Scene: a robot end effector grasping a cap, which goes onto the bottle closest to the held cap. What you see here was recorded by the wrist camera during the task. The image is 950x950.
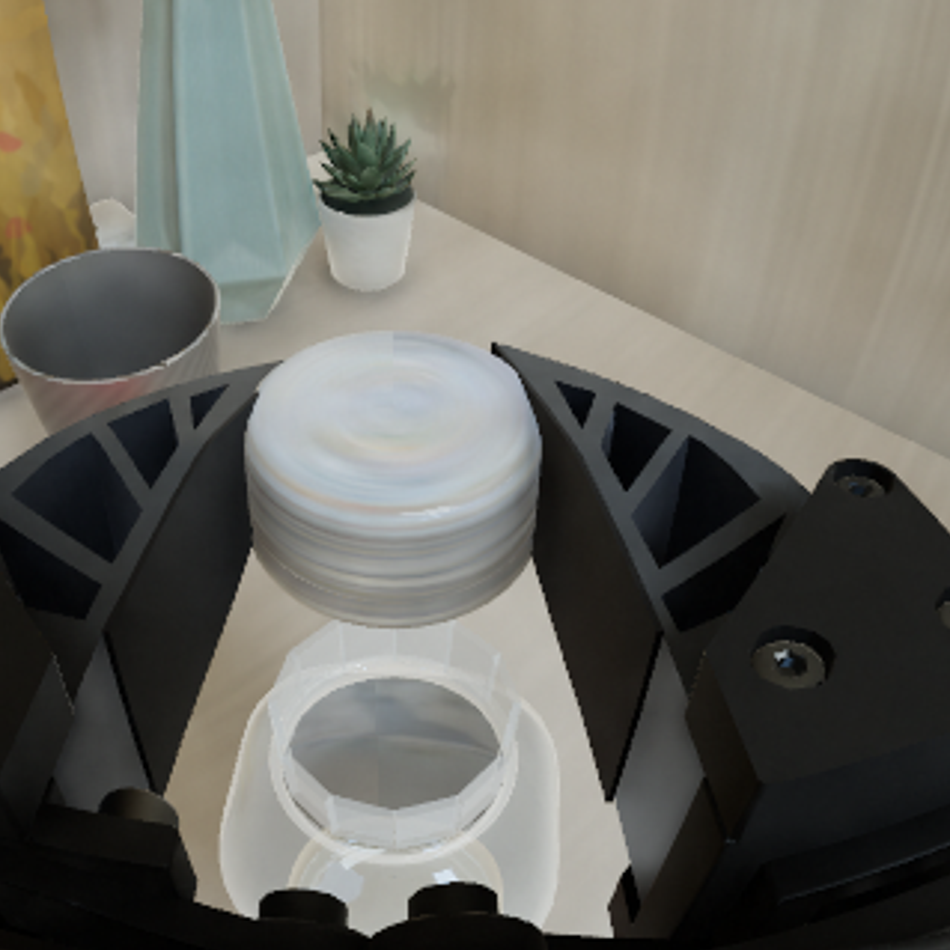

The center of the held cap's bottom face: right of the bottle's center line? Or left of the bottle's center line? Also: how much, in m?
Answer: 0.000 m

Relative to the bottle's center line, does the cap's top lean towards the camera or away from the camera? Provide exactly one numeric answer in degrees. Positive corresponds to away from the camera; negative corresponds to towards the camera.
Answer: +5

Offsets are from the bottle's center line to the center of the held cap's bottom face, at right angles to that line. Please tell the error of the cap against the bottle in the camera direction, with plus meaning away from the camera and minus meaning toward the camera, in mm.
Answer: +22 mm
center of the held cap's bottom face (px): (394, 517)
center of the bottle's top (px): (394, 707)
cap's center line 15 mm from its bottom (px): (393, 440)
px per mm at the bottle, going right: 7.2
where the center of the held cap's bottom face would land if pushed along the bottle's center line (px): (393, 582)
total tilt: 5 deg
